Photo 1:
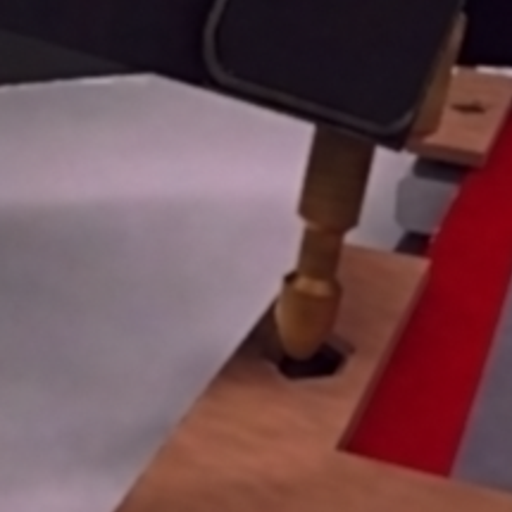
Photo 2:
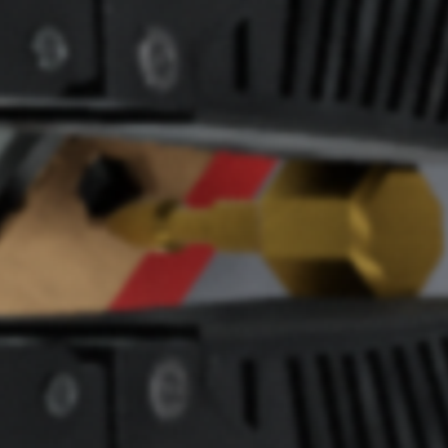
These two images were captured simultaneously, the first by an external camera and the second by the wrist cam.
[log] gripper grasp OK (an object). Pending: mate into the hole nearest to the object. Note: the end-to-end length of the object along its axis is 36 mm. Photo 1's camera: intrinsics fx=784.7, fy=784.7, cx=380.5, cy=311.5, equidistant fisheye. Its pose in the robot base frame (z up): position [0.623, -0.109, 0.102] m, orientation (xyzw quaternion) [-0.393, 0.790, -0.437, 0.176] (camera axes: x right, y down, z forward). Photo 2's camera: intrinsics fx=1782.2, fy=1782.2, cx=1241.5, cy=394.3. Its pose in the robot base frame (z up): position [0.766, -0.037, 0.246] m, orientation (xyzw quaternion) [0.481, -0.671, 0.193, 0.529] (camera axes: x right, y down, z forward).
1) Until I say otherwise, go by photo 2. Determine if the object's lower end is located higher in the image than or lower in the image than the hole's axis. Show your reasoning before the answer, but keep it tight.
Leading end at x=112, y=224, hole at x=116, y=189
Gap along the axis ≈ 2.4 mm
Pushed straight in, it lands at x=98, y=219
Its miss has a component of 34.3 px toward the bottom of the picture
Scale that way ≈ 8.93 px/mm
Offset = 34.3 / 8.93 = 3.8 mm
So: lower

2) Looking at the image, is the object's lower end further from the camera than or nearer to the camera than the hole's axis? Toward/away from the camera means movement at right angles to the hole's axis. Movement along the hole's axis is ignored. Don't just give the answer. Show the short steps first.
Photo 2: leading end at x=112, y=224, hole at x=116, y=189
Photo 1: leading end at x=297, y=355, hole at x=308, y=351
Let g be the gap along the axis, d the offset away from photo 2's camera, and s the offset downward in photo 2
s ≈ 3.8 mm
In photo 2 it looks 0.8 mm out along the axis: 0.59 g + 0.81 d - 0.01 s = 0.8
In photo 1 it looks -0.4 mm out along the axis: 0.8 g - 0.05 d - 0.6 s = -0.4
Solving: g = 2.3 mm, d = -0.6 mm
So: nearer

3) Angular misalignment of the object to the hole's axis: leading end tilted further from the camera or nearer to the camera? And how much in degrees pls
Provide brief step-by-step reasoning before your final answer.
Leading end at x=112, y=224
30 mm back along its center line: x=353, y=229
If it were straight, that would be at x=301, y=285
The difference has a component of 38.3 px further from the camera
At about 7.84 px/mm, that's 38.3 / 7.84 = 4.9 mm
Its back end leans asin(4.9 / 30) = 9° that way, so its leading end points nearer to the camera
So: 9° nearer

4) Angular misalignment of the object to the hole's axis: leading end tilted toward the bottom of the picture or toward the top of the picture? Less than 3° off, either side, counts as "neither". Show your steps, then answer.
Leading end at x=112, y=224
30 mm back along its center line: x=353, y=229
If it were straight, that would be at x=301, y=285
The difference has a component of 69.7 px toward the top of the picture
At about 9.36 px/mm, that's 69.7 / 9.36 = 7.4 mm
Its back end leans asin(7.4 / 30) = 14° that way, so its leading end points toward the bottom of the picture
So: down

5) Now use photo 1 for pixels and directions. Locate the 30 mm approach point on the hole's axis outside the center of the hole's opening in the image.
x=314, y=73

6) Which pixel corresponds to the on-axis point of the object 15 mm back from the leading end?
x=328, y=211

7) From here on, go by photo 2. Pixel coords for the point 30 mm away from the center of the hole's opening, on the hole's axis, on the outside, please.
x=303, y=248

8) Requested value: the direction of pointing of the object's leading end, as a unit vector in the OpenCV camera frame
[-0.98, -0.03, 0.17]

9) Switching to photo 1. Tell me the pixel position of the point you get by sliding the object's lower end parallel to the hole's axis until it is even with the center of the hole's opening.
x=297, y=374

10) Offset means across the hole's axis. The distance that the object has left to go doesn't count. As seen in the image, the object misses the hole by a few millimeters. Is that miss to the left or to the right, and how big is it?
To the left, 1.1 mm

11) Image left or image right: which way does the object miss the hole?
Image left

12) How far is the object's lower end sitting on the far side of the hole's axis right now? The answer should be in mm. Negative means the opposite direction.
-3.8

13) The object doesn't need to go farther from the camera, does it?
Yes, it does.

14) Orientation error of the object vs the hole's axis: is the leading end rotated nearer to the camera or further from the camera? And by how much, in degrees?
14° nearer

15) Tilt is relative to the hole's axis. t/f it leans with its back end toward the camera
false
